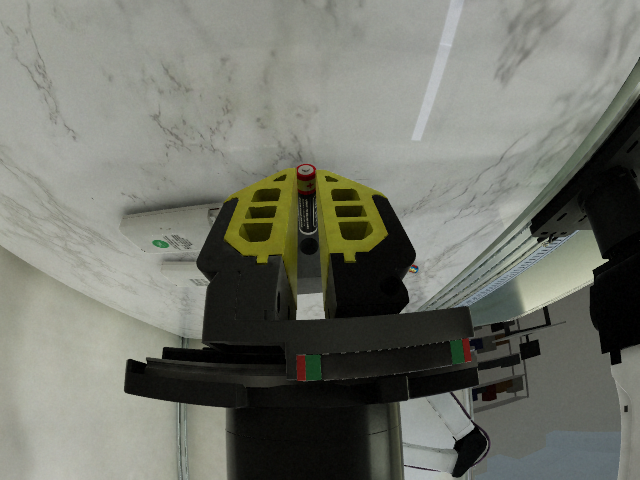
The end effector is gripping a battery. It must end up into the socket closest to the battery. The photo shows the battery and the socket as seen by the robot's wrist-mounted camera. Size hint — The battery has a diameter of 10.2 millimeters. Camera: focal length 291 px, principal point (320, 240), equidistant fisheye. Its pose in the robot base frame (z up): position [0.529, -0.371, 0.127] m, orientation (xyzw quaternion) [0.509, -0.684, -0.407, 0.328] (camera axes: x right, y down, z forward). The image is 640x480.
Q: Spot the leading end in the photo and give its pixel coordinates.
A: (308, 228)
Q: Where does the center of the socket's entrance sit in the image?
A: (309, 246)
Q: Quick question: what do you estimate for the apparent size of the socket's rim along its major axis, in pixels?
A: 19
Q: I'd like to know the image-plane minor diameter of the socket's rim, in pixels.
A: 17
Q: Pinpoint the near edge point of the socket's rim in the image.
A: (309, 254)
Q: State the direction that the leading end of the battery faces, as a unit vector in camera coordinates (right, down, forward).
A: [0.00, 0.60, 0.80]
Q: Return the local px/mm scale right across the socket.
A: 1.6
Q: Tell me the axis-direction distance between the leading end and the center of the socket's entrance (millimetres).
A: 19
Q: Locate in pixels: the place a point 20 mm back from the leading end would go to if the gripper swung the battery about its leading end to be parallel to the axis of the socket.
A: (307, 210)
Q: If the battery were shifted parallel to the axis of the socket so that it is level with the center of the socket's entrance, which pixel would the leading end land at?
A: (309, 243)
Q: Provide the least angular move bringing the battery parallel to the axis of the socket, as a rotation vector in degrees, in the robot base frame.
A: [-3, -10, 0]
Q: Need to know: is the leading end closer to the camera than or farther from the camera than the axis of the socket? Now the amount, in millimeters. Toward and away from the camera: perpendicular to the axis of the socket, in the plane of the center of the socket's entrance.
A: 2 mm farther
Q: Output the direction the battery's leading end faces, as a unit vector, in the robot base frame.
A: [-0.95, 0.27, 0.18]
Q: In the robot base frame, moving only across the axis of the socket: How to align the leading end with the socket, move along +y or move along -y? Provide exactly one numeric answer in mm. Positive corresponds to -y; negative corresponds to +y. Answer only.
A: 0
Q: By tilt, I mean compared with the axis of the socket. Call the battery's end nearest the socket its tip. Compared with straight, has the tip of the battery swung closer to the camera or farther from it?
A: closer
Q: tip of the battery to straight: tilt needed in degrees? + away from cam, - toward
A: +10°
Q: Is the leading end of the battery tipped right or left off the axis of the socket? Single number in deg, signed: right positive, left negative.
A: -1
